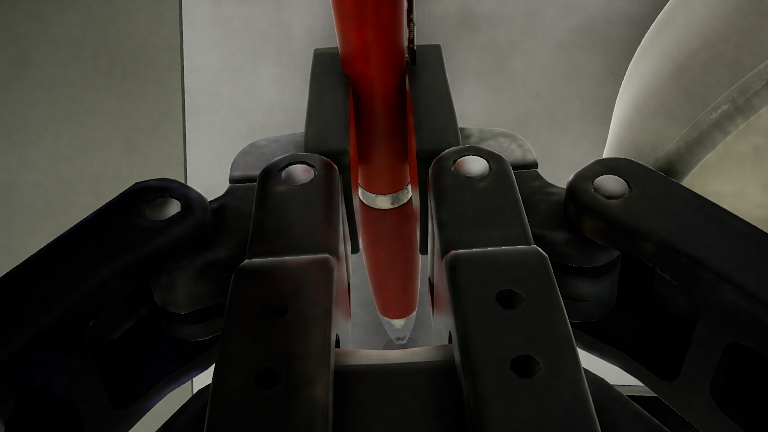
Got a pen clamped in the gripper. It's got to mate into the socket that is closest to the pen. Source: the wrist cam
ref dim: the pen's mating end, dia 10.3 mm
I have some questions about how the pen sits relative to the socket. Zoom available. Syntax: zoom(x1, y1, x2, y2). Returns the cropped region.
zoom(330, 200, 540, 410)
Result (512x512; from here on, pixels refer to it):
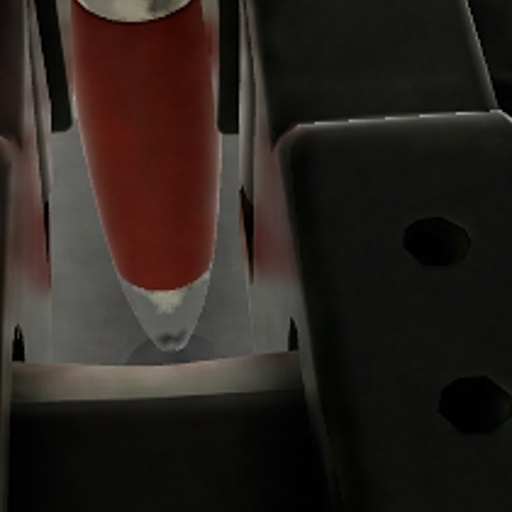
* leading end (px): (171, 341)
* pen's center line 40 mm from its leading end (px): (145, 71)
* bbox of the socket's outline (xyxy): [120, 331, 231, 430]
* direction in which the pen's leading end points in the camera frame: [0.07, 0.72, 0.69]
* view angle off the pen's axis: 36.7°
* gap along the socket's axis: 8 mm
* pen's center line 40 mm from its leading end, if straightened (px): (140, 108)
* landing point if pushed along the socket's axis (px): (176, 376)
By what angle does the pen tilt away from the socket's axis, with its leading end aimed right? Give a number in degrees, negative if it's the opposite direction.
-1.2
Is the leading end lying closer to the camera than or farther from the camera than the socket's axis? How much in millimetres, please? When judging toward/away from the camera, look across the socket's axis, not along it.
0 mm
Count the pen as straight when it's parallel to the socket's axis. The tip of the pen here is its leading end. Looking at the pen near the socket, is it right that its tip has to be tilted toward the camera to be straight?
No
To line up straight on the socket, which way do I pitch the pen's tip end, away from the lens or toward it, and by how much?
Away from the lens, 6.0°
